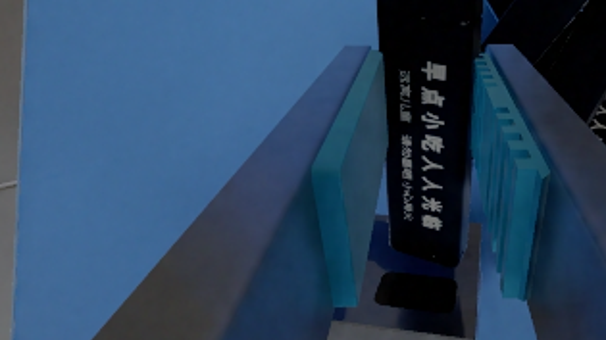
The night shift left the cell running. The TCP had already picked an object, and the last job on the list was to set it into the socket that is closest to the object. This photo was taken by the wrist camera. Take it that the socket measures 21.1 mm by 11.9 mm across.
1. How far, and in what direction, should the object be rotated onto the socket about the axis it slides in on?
13 degrees counterclockwise

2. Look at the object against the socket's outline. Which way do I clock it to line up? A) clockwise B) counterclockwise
B

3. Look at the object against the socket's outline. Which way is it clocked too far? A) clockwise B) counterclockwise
A

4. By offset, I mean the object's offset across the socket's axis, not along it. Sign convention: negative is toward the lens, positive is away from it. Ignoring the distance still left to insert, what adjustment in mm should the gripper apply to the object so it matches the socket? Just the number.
-6

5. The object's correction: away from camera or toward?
Toward the camera.

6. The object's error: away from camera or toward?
Away from the camera.

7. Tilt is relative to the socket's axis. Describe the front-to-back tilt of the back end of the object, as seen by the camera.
Leaning toward the camera

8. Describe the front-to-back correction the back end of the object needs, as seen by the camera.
Leaning away from the camera

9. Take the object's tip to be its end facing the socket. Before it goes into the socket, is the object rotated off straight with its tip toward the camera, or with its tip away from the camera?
It's rotated with its tip away from the camera.

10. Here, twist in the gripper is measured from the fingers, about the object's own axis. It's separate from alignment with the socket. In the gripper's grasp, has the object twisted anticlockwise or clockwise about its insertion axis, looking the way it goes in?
Clockwise

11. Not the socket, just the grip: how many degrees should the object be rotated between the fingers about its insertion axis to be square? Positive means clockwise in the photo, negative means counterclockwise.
-23°

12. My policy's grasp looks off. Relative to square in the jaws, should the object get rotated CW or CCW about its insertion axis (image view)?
CCW

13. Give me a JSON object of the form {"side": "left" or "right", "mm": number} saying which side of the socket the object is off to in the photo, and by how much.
{"side": "right", "mm": 4}

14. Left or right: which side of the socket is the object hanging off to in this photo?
right
